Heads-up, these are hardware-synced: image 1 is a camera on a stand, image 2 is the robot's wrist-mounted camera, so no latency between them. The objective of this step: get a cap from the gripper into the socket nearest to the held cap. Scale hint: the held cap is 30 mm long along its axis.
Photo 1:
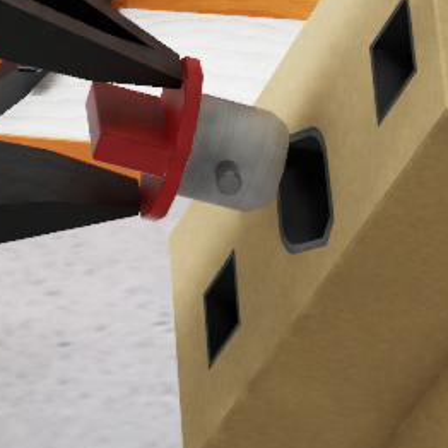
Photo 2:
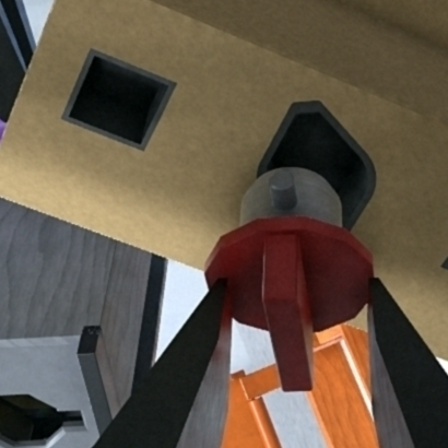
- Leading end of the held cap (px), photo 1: (275, 166)
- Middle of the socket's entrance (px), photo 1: (302, 190)
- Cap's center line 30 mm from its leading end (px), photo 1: (94, 119)
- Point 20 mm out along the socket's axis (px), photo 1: (186, 171)
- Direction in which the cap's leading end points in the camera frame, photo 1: [0.93, 0.23, 0.27]
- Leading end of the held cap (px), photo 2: (291, 195)
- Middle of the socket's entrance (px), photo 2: (316, 180)
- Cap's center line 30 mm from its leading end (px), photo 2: (289, 346)
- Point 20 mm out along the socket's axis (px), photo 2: (319, 255)
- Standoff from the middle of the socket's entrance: 6 mm
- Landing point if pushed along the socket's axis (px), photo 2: (291, 172)
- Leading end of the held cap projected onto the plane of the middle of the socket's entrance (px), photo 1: (313, 172)
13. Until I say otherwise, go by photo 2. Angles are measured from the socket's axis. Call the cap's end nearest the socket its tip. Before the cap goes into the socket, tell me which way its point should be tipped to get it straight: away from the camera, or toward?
Away
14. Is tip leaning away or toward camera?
toward
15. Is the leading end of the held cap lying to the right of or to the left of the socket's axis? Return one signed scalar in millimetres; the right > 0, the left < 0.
-4
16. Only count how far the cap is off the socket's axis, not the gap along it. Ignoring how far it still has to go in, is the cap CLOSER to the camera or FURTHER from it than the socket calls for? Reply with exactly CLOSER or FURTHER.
CLOSER
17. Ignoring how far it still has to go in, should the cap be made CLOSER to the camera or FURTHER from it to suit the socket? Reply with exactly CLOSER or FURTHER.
FURTHER
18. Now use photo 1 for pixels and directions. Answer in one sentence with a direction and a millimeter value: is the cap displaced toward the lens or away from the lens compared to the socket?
It is displaced 4 mm toward the lens.
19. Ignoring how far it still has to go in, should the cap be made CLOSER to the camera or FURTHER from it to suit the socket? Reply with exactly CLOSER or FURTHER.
FURTHER
